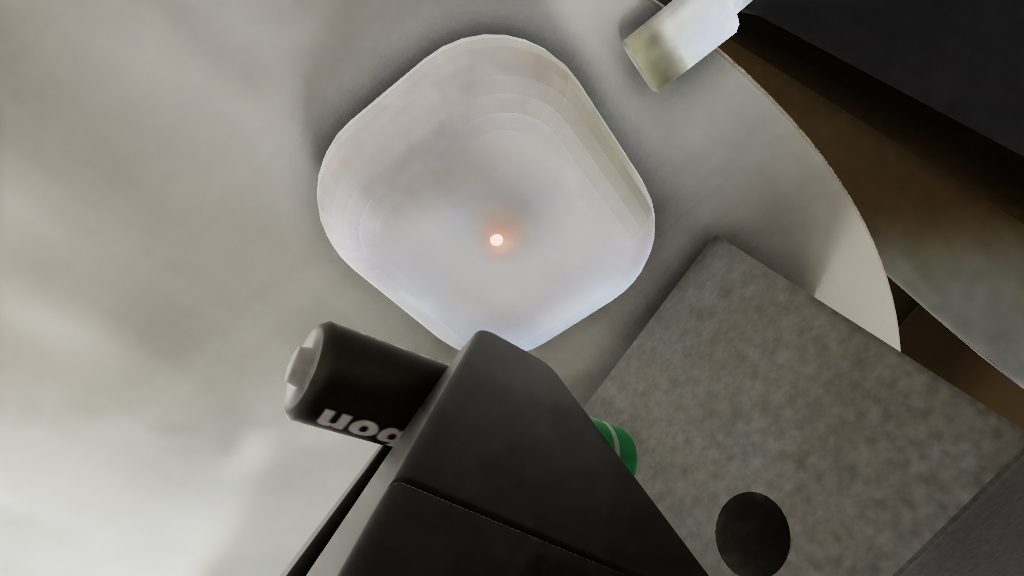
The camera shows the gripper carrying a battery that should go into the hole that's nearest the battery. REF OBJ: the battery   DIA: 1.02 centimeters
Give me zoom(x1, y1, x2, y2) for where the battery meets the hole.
zoom(520, 236, 860, 576)
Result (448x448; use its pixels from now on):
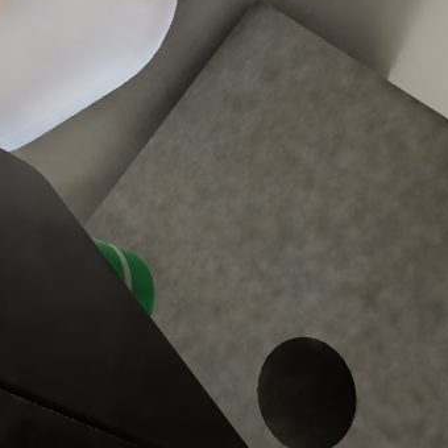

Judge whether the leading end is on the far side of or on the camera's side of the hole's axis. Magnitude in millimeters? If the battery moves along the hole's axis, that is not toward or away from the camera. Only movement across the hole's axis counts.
far side, 0.9 mm

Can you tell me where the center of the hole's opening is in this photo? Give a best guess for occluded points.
(304, 393)

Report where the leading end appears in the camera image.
(120, 302)

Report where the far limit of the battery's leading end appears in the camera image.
(87, 292)

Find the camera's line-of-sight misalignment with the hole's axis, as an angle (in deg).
33°

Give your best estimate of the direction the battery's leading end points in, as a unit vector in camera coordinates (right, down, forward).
[0.79, 0.37, 0.49]

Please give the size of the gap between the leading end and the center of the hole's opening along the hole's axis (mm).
31.8 mm

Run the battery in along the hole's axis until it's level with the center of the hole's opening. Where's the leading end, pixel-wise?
(303, 363)
